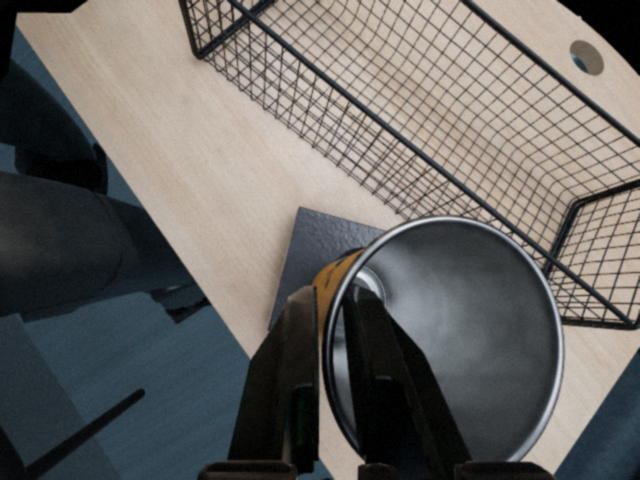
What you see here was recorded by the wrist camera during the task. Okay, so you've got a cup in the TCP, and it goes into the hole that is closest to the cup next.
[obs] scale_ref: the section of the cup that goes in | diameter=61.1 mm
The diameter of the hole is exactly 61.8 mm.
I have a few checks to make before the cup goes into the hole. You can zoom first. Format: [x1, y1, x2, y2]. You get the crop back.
[280, 130, 530, 380]
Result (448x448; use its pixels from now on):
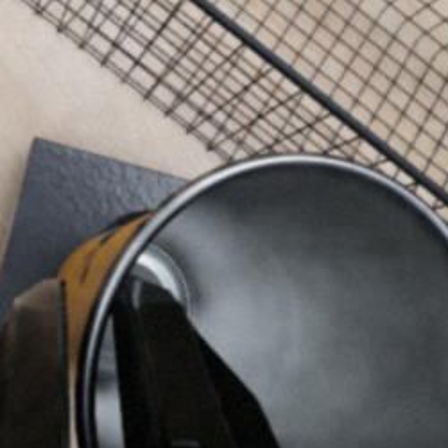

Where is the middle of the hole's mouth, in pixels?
[155, 284]

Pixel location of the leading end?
[123, 307]

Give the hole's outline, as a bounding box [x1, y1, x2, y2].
[81, 210, 224, 363]

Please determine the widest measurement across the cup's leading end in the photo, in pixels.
151 px

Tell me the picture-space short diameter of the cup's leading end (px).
142 px

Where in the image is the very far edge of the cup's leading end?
[192, 299]

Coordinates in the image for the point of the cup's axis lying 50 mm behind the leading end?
[173, 329]

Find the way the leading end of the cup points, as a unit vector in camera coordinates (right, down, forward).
[-0.20, 0.08, 0.98]

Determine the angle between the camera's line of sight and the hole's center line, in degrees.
21°

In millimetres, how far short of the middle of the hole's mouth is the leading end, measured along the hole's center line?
4 mm

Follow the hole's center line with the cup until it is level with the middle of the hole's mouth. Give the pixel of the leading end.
[120, 307]

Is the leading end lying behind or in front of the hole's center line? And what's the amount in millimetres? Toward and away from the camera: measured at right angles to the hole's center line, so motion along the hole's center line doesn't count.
in front, 16 mm

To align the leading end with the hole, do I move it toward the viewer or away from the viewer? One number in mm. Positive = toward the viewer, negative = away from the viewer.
-16

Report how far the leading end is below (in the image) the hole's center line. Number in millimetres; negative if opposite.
8

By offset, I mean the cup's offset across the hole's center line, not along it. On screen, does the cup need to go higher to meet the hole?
Yes

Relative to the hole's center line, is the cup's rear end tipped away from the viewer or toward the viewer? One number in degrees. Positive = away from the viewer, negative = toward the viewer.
-1

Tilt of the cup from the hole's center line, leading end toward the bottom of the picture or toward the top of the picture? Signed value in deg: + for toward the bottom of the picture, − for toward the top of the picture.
-8

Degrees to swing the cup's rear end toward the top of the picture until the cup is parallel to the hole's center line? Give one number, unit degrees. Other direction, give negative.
8
